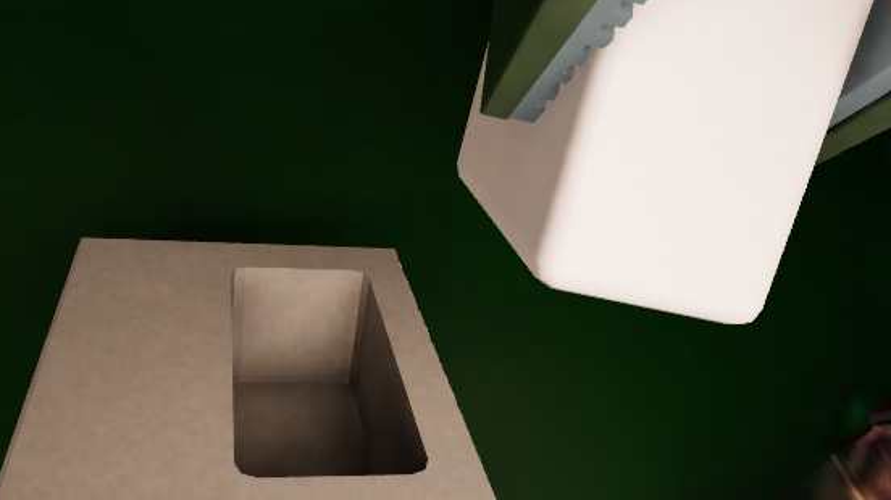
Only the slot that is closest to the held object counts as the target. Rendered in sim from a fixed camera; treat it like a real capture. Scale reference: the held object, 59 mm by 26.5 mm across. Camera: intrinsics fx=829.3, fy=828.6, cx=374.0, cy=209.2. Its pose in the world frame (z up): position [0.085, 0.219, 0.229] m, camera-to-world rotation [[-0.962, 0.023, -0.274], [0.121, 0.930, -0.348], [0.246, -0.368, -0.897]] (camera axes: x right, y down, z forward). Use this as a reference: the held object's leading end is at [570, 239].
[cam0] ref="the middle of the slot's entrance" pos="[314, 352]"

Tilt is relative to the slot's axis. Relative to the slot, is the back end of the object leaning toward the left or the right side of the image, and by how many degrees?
Toward the right side, 5 degrees
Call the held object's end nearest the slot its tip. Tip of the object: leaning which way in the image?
Left
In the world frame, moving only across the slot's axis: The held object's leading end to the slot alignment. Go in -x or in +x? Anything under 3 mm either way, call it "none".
+x
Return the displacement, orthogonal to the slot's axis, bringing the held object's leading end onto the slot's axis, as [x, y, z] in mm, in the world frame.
[29.1, -17.5, -15.6]
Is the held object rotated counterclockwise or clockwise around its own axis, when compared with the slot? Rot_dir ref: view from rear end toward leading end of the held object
Clockwise
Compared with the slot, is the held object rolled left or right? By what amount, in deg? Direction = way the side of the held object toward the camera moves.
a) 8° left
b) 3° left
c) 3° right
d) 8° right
a
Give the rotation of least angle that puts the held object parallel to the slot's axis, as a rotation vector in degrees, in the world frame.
[-8, 6, 6]
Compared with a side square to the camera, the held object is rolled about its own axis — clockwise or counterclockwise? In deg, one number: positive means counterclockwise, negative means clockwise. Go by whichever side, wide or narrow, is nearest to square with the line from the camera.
+20
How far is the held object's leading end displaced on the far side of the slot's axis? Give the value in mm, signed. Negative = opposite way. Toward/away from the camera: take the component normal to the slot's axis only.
-10.0
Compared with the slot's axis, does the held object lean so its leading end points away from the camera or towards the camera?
Towards
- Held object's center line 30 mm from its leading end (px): [633, 28]
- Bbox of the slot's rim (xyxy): [230, 266, 433, 478]
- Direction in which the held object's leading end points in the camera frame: [-0.23, 0.95, 0.23]
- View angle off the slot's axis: 56°
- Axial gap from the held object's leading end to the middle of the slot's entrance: 33.2 mm
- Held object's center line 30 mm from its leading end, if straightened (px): [621, 28]
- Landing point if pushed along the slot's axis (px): [524, 428]
